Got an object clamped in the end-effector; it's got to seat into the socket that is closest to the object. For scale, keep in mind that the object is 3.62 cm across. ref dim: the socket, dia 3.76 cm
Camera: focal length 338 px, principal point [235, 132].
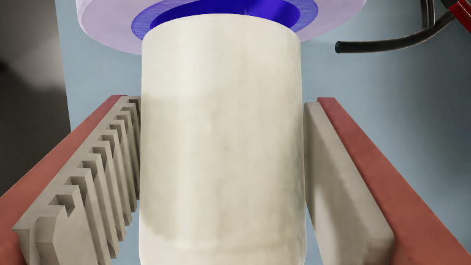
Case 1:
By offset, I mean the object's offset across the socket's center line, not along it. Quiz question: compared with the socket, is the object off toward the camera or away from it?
Toward it
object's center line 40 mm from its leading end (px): [223, 221]
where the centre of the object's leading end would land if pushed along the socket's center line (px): [219, 18]
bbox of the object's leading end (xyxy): [142, 12, 299, 70]
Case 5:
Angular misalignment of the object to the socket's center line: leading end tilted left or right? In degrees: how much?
right, 5 degrees
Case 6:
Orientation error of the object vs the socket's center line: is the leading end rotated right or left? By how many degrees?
right, 5 degrees
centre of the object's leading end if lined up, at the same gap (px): [228, 53]
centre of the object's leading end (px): [221, 47]
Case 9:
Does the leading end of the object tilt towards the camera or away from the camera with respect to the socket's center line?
away
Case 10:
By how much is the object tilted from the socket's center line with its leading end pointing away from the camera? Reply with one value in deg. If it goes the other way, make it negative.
6
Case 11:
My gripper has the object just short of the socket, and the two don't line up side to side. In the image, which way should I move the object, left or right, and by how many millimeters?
Right, 1.4 mm
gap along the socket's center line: 6.9 mm
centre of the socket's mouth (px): [225, 26]
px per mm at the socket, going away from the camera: 1.2
